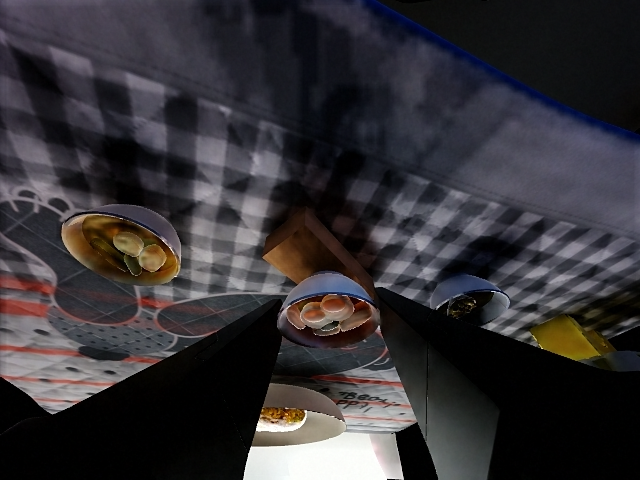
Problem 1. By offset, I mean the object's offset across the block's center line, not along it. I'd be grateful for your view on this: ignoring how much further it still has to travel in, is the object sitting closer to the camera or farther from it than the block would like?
closer
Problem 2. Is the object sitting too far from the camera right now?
No
